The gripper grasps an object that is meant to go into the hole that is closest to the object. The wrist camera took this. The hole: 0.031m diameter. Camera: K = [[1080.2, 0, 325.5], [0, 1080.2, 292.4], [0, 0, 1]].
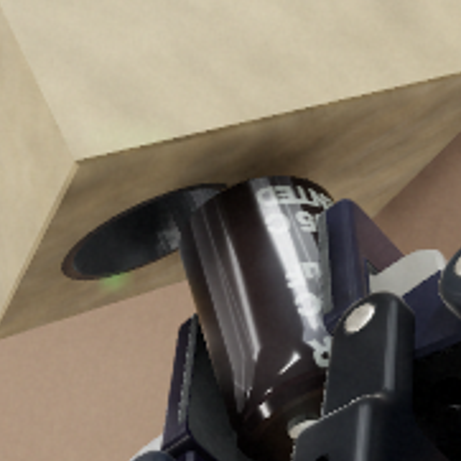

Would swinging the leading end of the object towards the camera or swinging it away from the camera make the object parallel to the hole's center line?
towards
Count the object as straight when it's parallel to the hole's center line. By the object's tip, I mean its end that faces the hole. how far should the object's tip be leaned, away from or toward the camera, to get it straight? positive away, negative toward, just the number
-23°
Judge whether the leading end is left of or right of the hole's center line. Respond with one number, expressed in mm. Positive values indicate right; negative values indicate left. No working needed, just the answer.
18
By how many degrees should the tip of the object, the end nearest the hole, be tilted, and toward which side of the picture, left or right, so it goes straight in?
7° to the left
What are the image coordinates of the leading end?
[257, 229]
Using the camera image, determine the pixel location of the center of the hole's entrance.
[151, 233]
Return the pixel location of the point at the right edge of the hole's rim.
[226, 196]
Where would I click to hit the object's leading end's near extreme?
[240, 178]
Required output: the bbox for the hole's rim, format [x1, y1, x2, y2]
[72, 189, 226, 274]
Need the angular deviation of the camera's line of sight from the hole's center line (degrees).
72°
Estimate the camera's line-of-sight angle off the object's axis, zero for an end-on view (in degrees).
52°
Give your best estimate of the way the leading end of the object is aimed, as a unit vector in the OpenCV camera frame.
[-0.30, -0.77, 0.56]
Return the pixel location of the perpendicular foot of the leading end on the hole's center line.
[170, 273]
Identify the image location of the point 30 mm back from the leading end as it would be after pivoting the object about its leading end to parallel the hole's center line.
[330, 372]
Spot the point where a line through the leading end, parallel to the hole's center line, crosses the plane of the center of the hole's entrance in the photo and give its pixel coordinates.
[237, 190]
